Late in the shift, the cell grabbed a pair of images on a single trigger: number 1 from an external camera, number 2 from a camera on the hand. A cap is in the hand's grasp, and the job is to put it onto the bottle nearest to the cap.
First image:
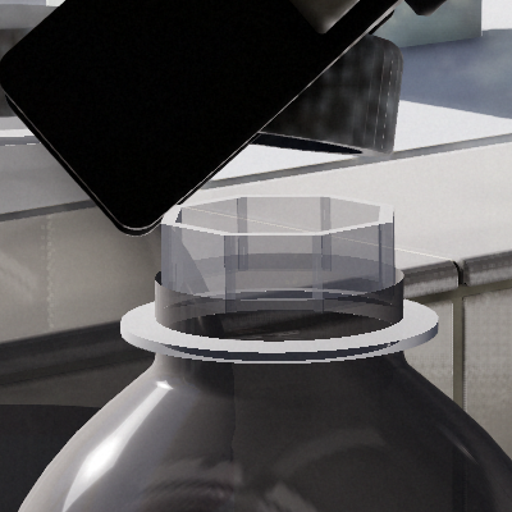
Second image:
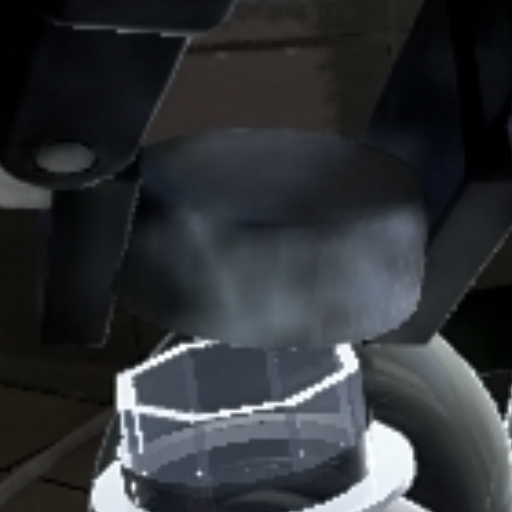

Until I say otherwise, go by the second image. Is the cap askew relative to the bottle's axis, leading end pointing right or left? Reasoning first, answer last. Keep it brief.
Leading end at (260, 285)
10 mm back along its center line: (271, 185)
If it were straight, that would be at (246, 183)
The difference has a component of 23.8 px right
At about 10.85 px/mm, that's 23.8 / 10.85 = 2.2 mm
Its top leans asin(2.2 / 10) = 13° that way, so its leading end points left
Answer: Left
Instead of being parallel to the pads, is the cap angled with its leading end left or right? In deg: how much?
0°
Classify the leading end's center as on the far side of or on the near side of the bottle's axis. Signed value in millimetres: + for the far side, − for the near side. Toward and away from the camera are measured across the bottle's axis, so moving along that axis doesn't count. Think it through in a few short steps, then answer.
The second image: leading end at (260, 285), bottle at (233, 371)
The first image: leading end at (245, 137), bottle at (278, 213)
Let g be the gap along the axis, d the offset away from the second image's camera, and s the offset to the right in the second image
s ≈ 3.6 mm
In the second image it looks 7.9 mm out along the axis: 0.94 g + 0.33 d = 7.9
In the first image it looks -3.3 mm across the axis (right is positive): -1.0 d + 0.09 s = -3.3
Solving: g = 7.1 mm, d = 3.6 mm
Answer: +3.6
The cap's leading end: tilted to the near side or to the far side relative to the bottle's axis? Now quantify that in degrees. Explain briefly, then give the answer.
If it were straight, the cap would be seen about 74° from end-on
It's seen about 67° from end-on
Its top leans 74 - 67 = 7° to the near side, so its leading end points to the far side
Answer: 7° to the far side
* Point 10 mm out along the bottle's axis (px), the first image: (277, 114)
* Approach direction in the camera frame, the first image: [0.01, 0.99, 0.17]
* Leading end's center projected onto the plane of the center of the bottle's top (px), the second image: (269, 354)
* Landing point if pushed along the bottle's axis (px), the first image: (245, 206)
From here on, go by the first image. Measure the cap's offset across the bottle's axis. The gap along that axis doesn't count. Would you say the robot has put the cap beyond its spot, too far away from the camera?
Yes
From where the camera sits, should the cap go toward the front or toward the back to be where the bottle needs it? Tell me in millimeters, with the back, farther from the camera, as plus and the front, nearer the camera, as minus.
-3.9 mm
